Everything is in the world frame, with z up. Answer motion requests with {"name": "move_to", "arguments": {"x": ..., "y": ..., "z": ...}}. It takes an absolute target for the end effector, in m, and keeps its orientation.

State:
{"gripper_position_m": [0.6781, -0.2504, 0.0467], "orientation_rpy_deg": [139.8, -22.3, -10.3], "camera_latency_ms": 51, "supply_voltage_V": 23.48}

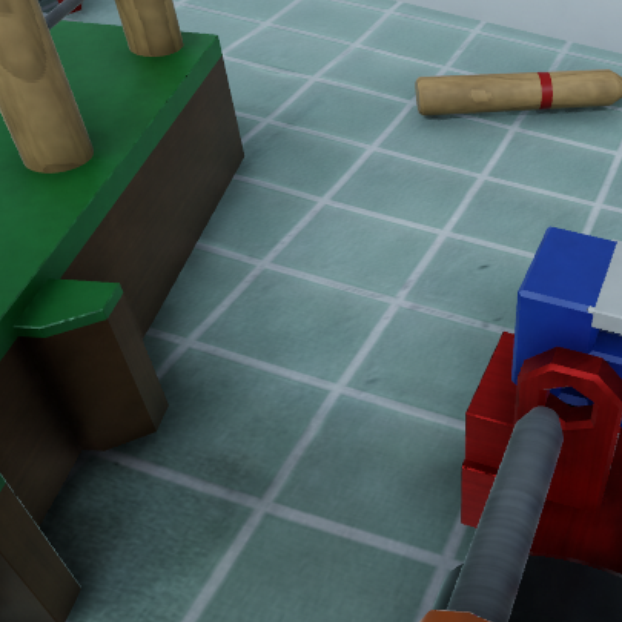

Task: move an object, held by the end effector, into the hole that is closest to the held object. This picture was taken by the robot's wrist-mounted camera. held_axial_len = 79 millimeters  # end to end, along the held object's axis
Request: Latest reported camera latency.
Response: 51 ms
